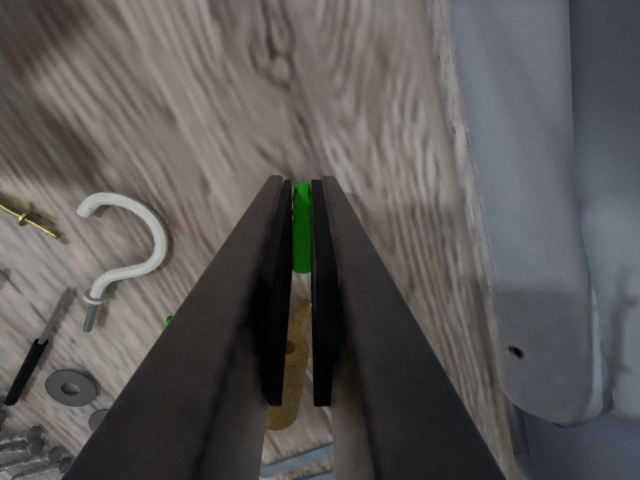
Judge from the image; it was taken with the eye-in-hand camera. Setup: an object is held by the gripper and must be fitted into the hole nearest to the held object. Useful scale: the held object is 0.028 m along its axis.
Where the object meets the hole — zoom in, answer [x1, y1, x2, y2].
[240, 170, 480, 410]
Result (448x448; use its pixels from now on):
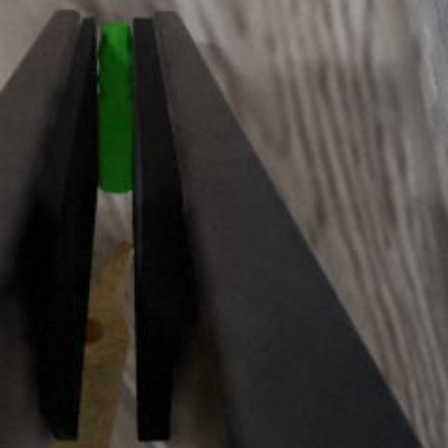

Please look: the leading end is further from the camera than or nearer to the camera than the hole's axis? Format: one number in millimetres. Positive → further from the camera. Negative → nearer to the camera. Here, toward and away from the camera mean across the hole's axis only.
0.1

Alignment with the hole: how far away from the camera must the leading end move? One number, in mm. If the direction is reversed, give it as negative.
-0.1

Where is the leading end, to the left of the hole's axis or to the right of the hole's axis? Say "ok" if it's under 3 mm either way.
ok

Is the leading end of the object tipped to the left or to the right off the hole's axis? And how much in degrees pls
9° right

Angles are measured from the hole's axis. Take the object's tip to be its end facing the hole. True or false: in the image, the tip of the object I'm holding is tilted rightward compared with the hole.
True

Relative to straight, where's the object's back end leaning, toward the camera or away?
It's leaning toward the camera.

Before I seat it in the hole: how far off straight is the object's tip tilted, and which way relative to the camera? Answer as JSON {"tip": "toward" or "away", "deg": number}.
{"tip": "away", "deg": 4}
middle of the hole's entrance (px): [84, 329]
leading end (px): [117, 183]
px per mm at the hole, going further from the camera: 3.6
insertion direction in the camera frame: [-0.17, 0.92, 0.35]
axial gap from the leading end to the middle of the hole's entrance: 32.0 mm
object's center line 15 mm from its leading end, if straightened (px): [130, 102]
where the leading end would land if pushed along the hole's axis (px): [93, 330]
